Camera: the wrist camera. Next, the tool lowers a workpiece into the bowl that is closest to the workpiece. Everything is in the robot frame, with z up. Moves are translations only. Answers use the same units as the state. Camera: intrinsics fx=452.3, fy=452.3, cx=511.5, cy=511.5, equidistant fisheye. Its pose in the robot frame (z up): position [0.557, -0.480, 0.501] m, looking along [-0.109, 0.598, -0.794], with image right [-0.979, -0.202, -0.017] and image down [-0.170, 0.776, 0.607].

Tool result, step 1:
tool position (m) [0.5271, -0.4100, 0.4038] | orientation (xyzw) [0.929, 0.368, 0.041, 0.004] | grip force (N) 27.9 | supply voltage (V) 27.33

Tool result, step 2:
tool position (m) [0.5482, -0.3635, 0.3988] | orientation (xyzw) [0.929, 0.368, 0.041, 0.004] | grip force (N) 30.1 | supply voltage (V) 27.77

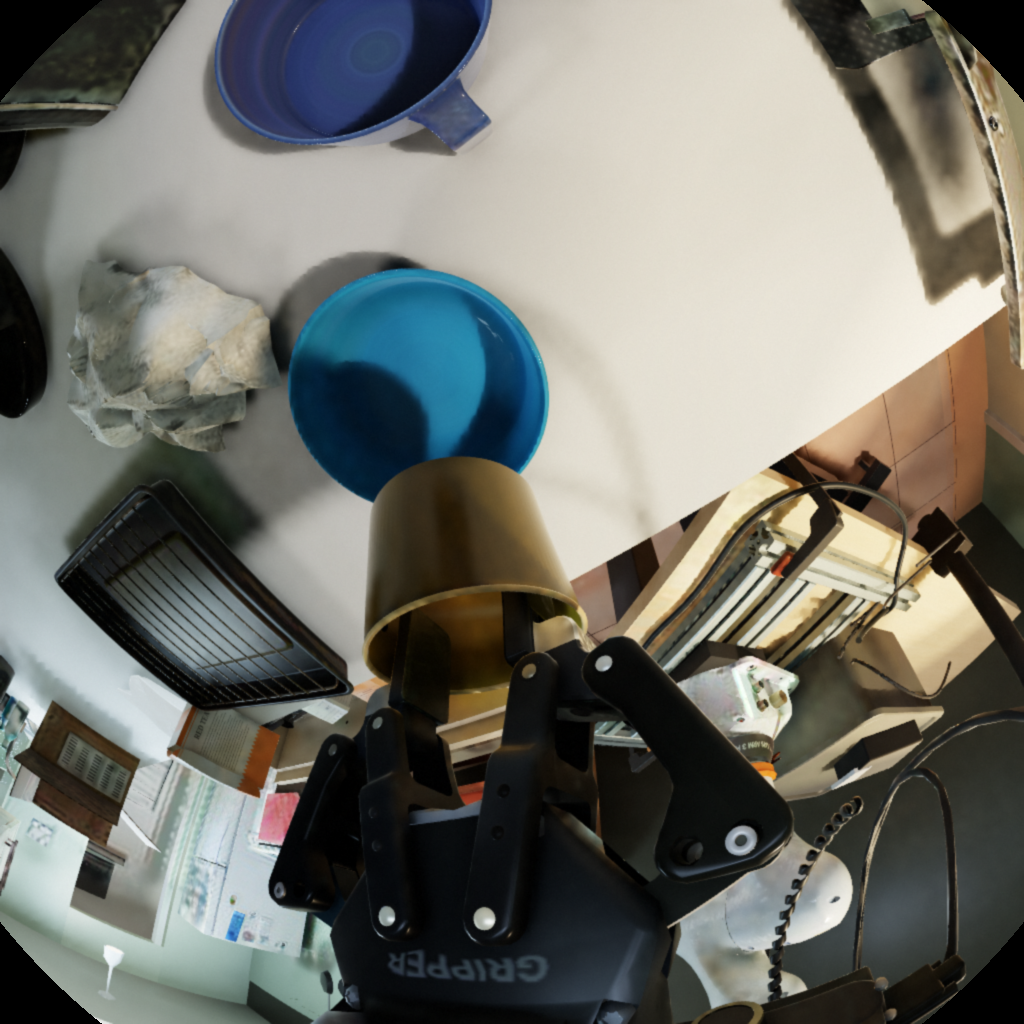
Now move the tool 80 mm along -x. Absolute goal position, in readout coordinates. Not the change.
[0.4682, -0.3635, 0.3988]
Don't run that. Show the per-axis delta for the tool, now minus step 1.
[0.0211, 0.0465, -0.0050]
